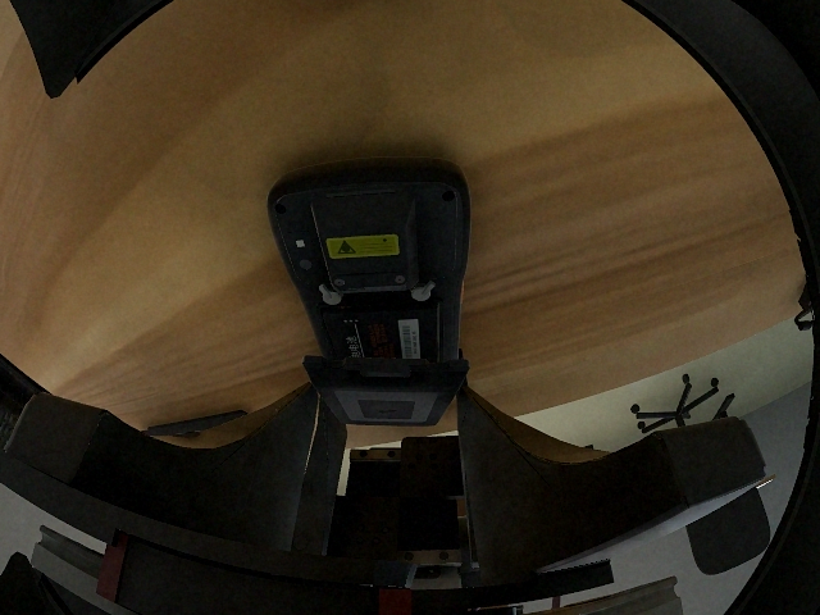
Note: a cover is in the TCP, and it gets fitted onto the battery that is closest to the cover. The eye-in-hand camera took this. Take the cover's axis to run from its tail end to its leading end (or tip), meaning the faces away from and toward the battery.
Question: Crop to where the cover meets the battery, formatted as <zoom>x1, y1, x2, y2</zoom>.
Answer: <zoom>250, 250, 500, 500</zoom>
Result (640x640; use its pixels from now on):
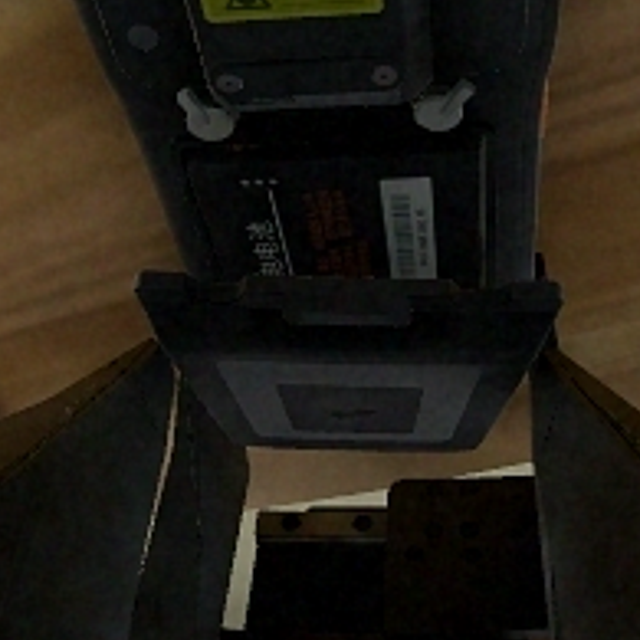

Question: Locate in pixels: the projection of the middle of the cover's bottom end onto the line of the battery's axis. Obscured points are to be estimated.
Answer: (348, 370)

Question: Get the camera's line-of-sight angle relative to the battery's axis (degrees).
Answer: 56.0°

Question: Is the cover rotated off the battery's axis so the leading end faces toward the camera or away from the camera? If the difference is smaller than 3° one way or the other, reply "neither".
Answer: toward

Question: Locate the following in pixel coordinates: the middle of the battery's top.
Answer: (352, 286)

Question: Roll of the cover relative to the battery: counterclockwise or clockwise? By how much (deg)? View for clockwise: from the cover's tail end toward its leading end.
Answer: clockwise, 5.9°

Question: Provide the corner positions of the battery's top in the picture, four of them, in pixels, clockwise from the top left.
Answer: (179, 164), (482, 152), (482, 374), (261, 378)

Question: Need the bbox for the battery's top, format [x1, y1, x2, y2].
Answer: [179, 152, 482, 378]

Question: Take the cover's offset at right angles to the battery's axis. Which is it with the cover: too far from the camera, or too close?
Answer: Too close to the camera, 2.2 mm.

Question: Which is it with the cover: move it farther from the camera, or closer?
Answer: Move it farther from the camera, 2.2 mm.

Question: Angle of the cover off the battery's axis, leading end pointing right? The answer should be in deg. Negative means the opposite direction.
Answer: -0.8

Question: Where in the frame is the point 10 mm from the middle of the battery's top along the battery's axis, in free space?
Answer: (350, 330)

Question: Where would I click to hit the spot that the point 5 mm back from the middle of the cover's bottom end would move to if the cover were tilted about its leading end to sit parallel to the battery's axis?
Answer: (351, 389)

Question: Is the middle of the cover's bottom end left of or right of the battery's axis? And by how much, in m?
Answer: right, 0.0007 m

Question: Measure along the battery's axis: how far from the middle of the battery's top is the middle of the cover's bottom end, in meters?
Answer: 0.0184 m

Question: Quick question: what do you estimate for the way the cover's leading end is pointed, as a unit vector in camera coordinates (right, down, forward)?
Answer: [0.01, -0.88, 0.48]

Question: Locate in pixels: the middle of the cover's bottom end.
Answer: (352, 364)

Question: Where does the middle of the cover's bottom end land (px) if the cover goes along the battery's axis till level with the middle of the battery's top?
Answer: (356, 280)

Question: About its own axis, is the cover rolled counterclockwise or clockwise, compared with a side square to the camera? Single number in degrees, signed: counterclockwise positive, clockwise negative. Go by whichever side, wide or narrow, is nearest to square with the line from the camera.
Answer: +1.3
